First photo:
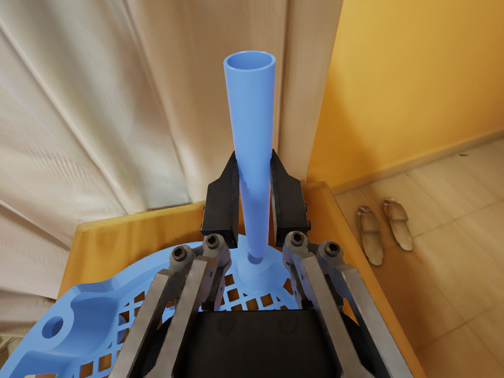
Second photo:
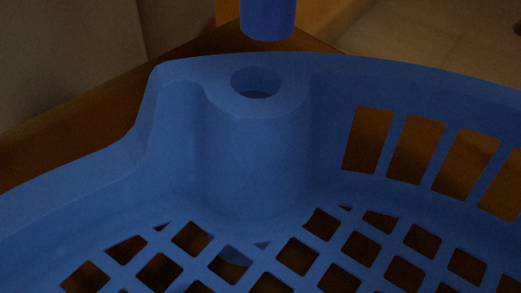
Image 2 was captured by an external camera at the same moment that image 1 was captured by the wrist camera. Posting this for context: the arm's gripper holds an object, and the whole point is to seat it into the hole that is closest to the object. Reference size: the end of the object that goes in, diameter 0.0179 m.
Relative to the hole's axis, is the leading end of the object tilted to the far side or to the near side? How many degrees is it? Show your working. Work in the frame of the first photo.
If it were straight, the object would be seen about 20° from end-on
It's seen about 24° from end-on
Its tail end leans 24 - 20 = 4° to the far side, so its leading end points to the near side
=> 4° to the near side
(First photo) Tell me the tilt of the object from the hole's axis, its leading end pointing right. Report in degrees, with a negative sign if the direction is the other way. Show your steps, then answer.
Leading end at [257, 249]
50 mm back along its center line: [256, 226]
If it were straight, that would be at [257, 229]
The difference has a component of 0.3 px left
At about 1.14 px/mm, that's 0.3 / 1.14 = 0.3 mm
Its tail end leans asin(0.3 / 50) = 0° that way
=> 0
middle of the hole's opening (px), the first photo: [255, 256]
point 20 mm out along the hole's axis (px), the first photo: [255, 249]
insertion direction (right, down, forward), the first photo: [0.03, 0.59, 0.81]
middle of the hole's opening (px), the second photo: [256, 81]
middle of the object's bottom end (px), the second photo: [267, 28]
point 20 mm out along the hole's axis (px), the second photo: [259, 34]
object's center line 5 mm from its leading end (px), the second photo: [267, 14]
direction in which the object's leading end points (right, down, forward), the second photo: [-0.02, 0.71, 0.70]
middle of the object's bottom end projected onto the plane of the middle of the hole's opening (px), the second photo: [263, 79]
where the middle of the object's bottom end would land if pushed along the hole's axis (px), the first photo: [258, 256]
